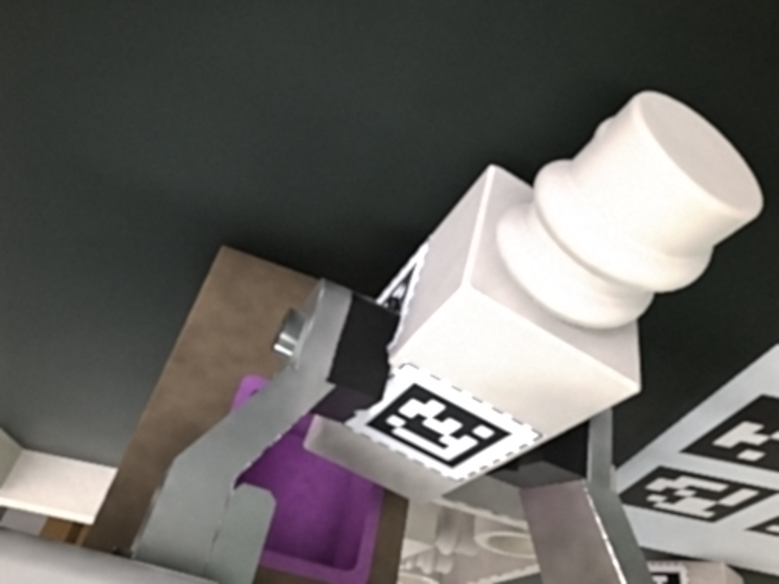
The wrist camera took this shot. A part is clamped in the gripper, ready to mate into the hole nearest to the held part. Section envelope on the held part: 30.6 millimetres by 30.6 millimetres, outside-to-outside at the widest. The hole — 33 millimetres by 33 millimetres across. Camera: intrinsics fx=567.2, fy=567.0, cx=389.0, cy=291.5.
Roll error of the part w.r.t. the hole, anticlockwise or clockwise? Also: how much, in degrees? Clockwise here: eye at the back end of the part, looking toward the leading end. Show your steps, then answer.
Across its leading end, its midline runs from [324, 389] to [436, 446]
Matched to the hole, that would run from [322, 396] to [437, 439]
So it's rolled about 7° clockwise
Final answer: clockwise, 7°
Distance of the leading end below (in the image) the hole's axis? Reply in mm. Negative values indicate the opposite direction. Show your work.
Leading end at [381, 418], hole at [301, 475]
Gap along the axis ≈ 8.3 mm
Pushed straight in, it lands at [370, 430]
Its miss has a component of 52.4 px toward the top of the picture
Scale that way ≈ 4.26 px/mm
Offset = 52.4 / 4.26 = 12.3 mm
Final answer: -12.3
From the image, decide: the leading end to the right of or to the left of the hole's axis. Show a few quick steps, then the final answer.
Leading end at [381, 418], hole at [301, 475]
Gap along the axis ≈ 8.3 mm
Pushed straight in, it lands at [370, 430]
Its miss has a component of 66.8 px to the right
Scale that way ≈ 4.18 px/mm
Offset = 66.8 / 4.18 = 16.0 mm
Final answer: right
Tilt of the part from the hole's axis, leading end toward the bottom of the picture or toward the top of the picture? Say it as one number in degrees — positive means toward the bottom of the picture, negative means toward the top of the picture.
2
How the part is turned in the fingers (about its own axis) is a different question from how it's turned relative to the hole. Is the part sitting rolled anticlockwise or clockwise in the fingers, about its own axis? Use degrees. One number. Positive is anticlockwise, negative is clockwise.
-7
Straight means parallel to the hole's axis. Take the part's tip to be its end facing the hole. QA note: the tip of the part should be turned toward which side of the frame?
Right
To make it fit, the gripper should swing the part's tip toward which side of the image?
Right
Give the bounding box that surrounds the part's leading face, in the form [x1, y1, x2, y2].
[301, 339, 448, 507]
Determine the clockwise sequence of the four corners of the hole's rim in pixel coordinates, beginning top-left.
[253, 387], [383, 428], [355, 573], [201, 533]
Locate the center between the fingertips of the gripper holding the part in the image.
[455, 350]
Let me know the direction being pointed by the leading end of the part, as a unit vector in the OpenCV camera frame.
[-0.45, 0.53, 0.72]
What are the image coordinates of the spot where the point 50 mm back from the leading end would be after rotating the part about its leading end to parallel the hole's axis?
[483, 312]
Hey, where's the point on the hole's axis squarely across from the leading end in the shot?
[310, 464]
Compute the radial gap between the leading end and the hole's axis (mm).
20.2 mm
